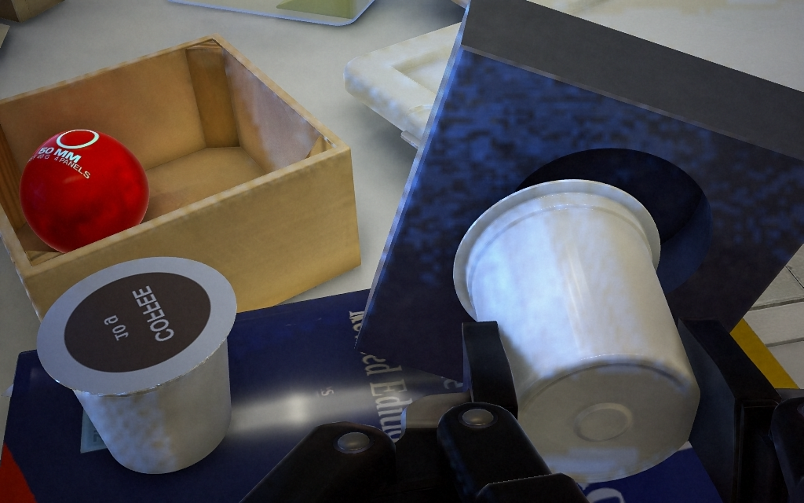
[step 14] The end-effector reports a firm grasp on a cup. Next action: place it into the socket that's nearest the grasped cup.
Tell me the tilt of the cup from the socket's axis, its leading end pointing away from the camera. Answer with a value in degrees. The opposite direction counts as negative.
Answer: 0

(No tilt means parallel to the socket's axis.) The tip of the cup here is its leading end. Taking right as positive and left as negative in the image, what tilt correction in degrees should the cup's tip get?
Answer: 12°

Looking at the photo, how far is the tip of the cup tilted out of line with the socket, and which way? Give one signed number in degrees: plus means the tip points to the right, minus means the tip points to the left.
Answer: -12°
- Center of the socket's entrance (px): [603, 235]
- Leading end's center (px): [555, 265]
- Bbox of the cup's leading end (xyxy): [453, 179, 659, 339]
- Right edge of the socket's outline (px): [714, 235]
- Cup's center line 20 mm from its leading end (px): [573, 326]
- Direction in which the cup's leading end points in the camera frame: [-0.04, -0.63, 0.77]
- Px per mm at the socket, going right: 4.3
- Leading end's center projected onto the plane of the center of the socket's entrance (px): [556, 233]
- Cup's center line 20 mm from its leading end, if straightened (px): [553, 327]
